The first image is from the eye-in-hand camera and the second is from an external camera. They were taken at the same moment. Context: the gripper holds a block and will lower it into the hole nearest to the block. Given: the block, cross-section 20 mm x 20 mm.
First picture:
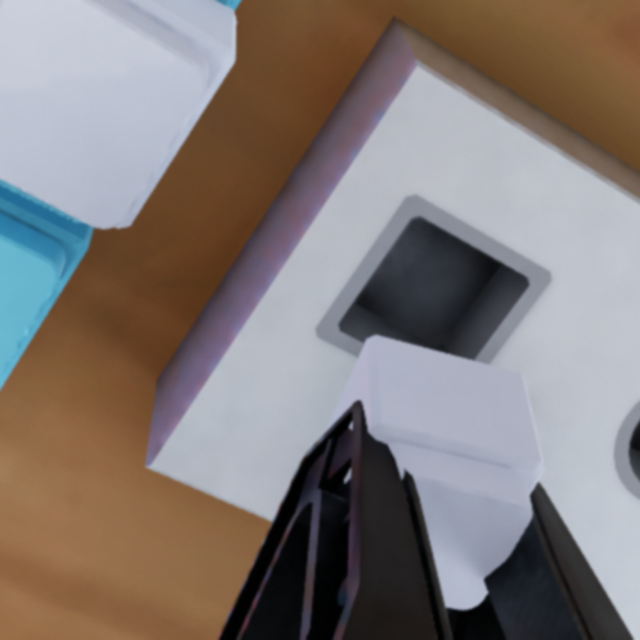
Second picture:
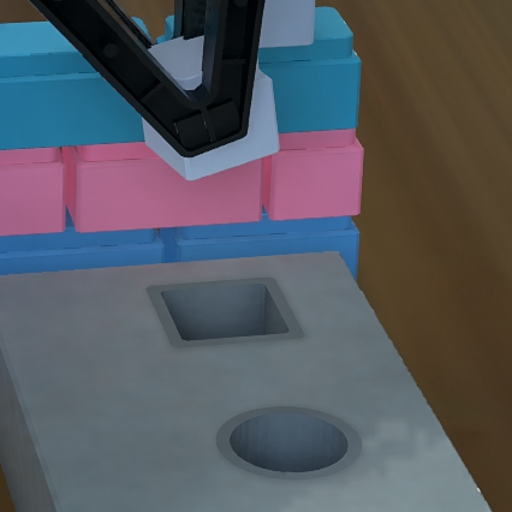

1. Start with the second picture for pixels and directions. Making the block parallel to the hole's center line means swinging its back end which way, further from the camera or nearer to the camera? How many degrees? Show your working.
If it were straight, the block would be seen about 66° from end-on
It's seen about 63° from end-on
Its back end leans 66 - 63 = 3° nearer to the camera, so its leading end points further from the camera
Answer: 3° further

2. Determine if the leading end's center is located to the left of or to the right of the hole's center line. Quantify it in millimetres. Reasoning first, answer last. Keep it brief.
Leading end at (212, 147), hole at (224, 311)
Gap along the axis ≈ 32.2 mm
Pushed straight in, it lands at (207, 296)
Its miss has a component of 17.8 px to the left
Scale that way ≈ 5.09 px/mm
Offset = 17.8 / 5.09 = 3.5 mm
Answer: 3.5 mm left

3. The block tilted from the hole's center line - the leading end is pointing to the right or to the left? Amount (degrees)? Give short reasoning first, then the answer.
Leading end at (212, 147)
20 mm back along its center line: (200, 55)
If it were straight, that would be at (215, 52)
The difference has a component of 15.1 px to the left
At about 5.26 px/mm, that's 15.1 / 5.26 = 2.9 mm
Its back end leans asin(2.9 / 20) = 8° that way, so its leading end points to the right
Answer: 8° right

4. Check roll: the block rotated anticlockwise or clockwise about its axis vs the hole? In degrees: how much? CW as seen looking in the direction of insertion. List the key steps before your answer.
Across its leading end, its midline runs from (166, 163) to (258, 132)
Matched to the hole, that would run from (162, 158) to (262, 137)
So it's rolled about 13° anticlockwise
Answer: 13° anticlockwise

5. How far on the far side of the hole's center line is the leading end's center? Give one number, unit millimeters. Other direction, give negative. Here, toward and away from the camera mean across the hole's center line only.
6.3

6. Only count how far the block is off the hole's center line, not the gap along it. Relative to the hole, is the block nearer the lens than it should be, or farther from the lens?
Farther
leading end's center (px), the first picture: (418, 415)
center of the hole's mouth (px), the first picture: (434, 304)
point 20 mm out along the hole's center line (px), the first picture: (457, 374)
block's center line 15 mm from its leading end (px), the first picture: (428, 506)
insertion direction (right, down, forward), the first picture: [-0.15, -0.40, 0.91]
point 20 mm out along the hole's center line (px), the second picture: (227, 219)
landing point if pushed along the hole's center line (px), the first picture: (388, 293)

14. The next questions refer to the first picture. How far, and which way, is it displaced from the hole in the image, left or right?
6.1 mm left
